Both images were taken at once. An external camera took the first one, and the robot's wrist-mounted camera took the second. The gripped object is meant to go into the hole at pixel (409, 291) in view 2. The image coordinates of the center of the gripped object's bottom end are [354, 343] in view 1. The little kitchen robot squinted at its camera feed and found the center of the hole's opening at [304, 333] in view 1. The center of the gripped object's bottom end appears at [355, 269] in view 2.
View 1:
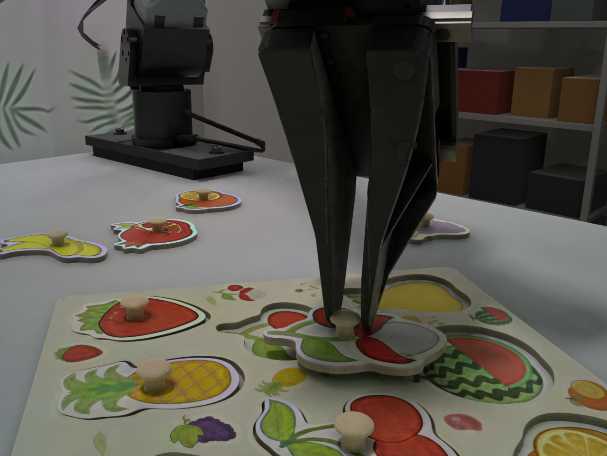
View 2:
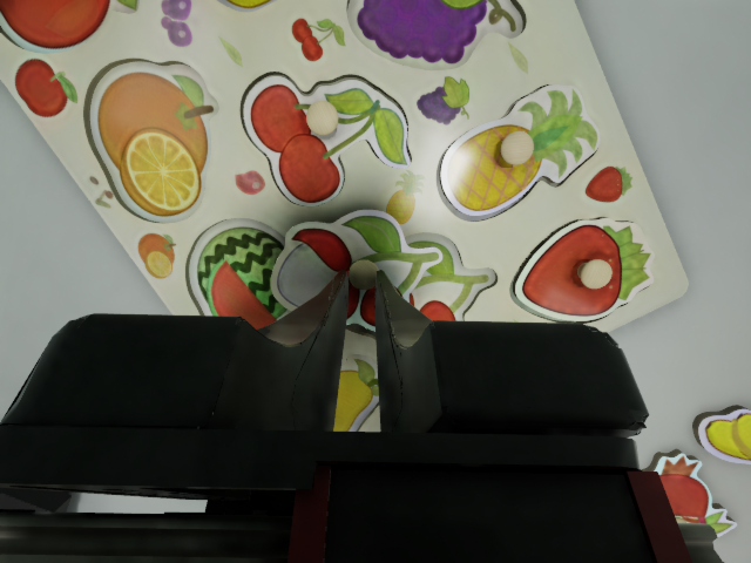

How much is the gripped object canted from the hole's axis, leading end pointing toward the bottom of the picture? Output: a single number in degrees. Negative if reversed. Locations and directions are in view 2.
1
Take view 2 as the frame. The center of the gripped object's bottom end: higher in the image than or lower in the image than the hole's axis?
Higher
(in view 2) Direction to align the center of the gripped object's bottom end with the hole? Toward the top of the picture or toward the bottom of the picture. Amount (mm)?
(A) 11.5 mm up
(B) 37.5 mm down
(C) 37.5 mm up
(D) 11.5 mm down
D
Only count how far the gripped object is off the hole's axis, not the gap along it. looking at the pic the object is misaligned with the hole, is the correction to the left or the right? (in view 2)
to the right
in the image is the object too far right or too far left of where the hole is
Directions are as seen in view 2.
too far left
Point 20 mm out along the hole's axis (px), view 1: [305, 292]
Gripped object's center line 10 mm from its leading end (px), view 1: [355, 322]
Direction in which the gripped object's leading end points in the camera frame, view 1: [0.00, 0.95, 0.30]
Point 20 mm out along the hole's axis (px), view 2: [413, 303]
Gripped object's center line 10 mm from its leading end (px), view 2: [353, 273]
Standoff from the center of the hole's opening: 4.3 mm
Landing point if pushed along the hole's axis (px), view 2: [355, 267]
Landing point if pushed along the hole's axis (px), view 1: [354, 352]
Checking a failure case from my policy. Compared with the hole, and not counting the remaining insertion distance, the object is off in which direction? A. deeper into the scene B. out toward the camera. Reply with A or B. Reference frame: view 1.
B
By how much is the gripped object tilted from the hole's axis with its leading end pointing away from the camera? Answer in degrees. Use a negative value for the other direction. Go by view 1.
0
